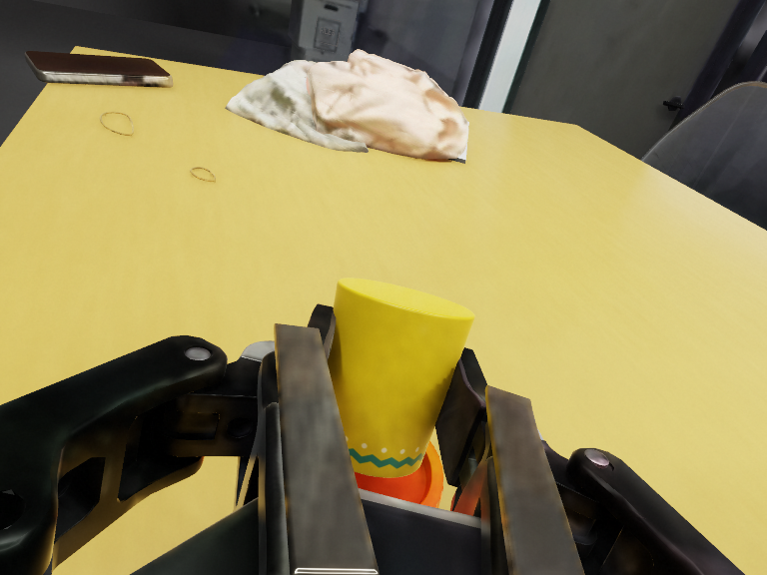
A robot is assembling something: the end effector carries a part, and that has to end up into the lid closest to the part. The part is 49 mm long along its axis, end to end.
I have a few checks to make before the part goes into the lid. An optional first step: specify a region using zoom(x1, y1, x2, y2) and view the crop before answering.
zoom(150, 155, 570, 575)
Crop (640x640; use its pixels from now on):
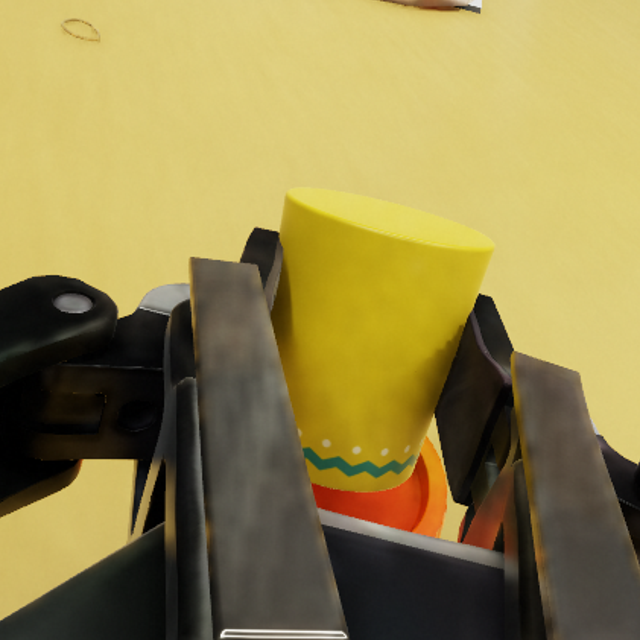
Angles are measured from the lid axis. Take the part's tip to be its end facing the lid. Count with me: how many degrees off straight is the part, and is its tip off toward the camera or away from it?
25.2 degrees, toward the camera.
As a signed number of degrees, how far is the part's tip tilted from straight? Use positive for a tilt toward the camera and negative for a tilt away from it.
+25.2°
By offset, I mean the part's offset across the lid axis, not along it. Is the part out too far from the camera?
No
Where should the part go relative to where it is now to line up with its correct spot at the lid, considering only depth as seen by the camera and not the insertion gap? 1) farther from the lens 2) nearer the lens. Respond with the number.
1
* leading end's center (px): [331, 445]
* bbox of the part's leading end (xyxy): [248, 405, 413, 493]
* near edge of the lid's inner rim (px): [318, 547]
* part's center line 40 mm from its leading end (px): [379, 259]
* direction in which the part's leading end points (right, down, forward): [-0.24, 0.96, 0.13]
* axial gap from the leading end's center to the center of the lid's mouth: 14 mm
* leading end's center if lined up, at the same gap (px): [357, 428]
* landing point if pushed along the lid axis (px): [318, 486]
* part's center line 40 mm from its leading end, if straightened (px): [377, 301]
